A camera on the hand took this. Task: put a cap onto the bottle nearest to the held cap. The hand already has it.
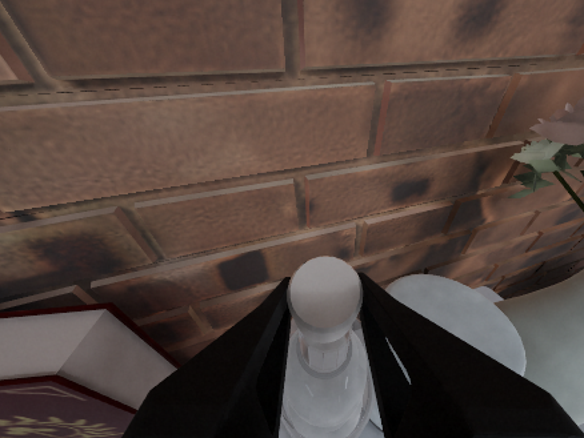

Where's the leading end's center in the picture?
(324, 306)
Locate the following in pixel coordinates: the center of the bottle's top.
(324, 324)
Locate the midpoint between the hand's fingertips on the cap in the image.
(323, 283)
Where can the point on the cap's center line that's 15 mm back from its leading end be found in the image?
(324, 298)
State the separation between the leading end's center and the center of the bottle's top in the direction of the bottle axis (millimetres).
8.4
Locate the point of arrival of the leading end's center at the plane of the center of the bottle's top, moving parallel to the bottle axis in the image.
(323, 314)
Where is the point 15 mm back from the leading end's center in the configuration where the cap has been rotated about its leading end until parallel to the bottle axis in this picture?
(324, 290)
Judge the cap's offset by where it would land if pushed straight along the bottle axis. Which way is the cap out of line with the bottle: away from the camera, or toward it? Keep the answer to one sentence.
It is out of line away from the camera.
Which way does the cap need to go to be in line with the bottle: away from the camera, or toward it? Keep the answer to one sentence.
It needs to go toward the camera.
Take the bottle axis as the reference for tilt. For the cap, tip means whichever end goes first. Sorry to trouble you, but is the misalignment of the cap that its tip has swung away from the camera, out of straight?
Yes
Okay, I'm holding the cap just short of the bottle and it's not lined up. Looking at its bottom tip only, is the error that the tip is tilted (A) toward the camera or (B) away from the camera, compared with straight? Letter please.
B
